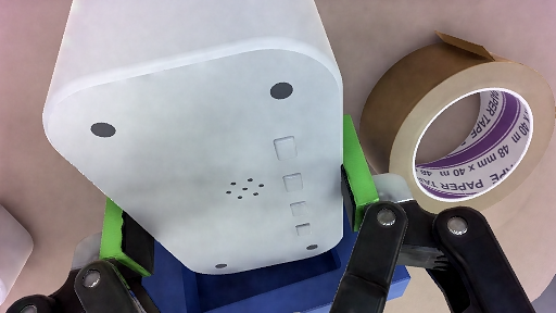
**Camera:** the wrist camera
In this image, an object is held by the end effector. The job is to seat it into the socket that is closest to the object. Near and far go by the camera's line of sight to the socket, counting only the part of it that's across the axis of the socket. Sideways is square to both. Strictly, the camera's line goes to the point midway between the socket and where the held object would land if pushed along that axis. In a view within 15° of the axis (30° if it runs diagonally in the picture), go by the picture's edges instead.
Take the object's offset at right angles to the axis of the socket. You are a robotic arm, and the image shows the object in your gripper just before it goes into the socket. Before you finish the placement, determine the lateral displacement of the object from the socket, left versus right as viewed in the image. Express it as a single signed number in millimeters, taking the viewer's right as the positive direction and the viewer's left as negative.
+9.8 mm
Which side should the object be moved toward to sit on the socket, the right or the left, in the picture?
left
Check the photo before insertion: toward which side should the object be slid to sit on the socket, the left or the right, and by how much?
The left, 9.8 mm
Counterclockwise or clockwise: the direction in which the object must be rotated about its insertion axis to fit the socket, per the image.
counterclockwise
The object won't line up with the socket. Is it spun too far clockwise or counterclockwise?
It's spun 7° too far clockwise.
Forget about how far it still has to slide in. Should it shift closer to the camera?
Yes
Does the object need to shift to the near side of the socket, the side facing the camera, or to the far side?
near
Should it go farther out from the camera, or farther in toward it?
Farther in toward the camera, 5.8 mm.
